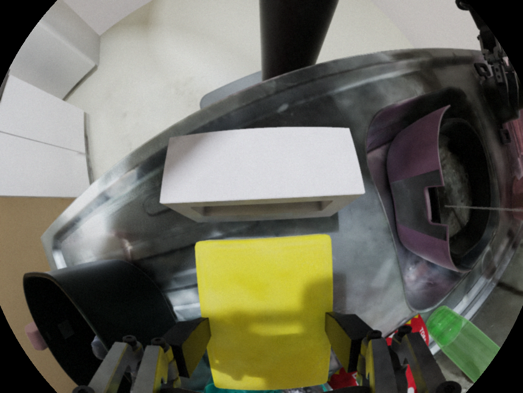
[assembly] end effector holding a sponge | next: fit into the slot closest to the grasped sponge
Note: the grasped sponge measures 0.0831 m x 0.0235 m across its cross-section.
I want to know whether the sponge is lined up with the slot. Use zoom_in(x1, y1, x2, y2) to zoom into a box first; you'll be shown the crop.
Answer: zoom_in(70, 73, 390, 393)
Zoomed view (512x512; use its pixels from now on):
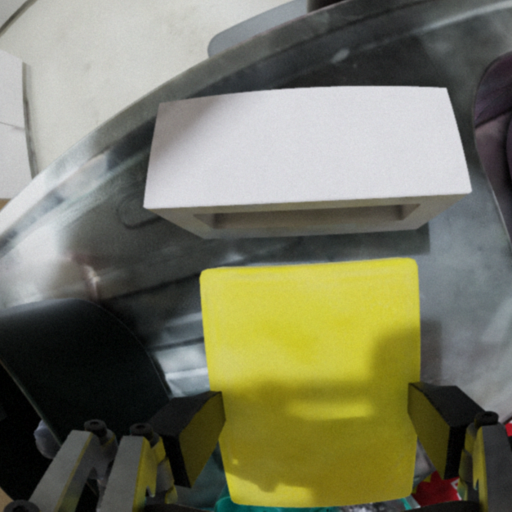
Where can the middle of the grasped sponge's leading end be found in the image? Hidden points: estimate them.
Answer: x=307, y=264
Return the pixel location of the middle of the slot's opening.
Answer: x=306, y=218
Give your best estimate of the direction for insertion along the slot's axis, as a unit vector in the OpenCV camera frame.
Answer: [-0.04, -0.96, 0.29]
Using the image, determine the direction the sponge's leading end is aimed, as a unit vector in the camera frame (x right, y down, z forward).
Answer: [-0.06, -0.98, 0.17]
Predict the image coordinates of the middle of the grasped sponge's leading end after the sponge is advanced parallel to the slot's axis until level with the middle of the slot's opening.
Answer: x=306, y=218
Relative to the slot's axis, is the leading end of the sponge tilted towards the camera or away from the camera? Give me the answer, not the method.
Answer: Towards
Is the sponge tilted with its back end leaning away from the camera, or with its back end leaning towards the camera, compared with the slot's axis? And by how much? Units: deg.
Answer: 7.1° away
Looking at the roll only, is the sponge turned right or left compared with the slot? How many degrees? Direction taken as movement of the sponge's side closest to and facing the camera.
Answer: 0.4° left
